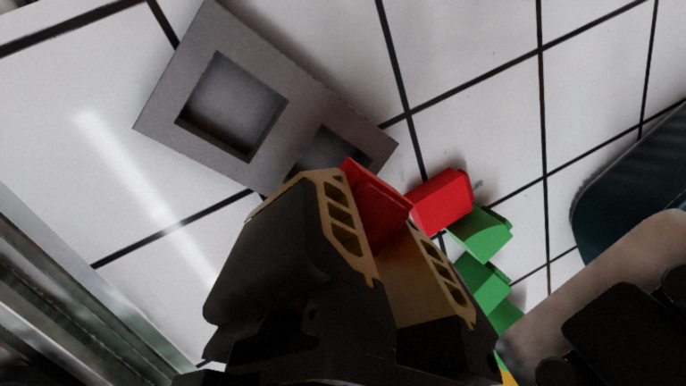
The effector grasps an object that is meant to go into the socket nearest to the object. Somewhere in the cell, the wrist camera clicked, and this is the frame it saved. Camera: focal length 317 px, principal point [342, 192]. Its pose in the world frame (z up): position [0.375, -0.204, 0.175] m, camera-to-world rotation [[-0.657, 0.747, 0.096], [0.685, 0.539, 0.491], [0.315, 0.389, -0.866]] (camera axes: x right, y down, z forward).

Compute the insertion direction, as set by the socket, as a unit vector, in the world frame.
[0.00, 0.00, -1.00]

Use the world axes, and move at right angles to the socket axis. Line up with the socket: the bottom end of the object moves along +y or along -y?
-y

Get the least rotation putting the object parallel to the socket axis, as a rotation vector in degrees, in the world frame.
[0, -2, 0]

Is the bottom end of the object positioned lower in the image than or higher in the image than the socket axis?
Lower

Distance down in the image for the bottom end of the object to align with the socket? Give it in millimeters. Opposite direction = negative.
-5.6

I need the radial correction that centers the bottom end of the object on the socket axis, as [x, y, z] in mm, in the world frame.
[-1.7, -6.3, 0.0]
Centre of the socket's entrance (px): [329, 170]
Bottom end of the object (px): [352, 199]
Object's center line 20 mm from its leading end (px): [367, 220]
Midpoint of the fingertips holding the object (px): [360, 193]
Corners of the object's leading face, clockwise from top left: [347, 155], [395, 188], [356, 237], [306, 211]
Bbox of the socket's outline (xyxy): [281, 123, 373, 212]
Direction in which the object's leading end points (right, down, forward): [-0.30, -0.41, 0.86]
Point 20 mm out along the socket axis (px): [340, 184]
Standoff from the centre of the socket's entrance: 27.0 mm
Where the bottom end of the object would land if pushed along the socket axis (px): [335, 179]
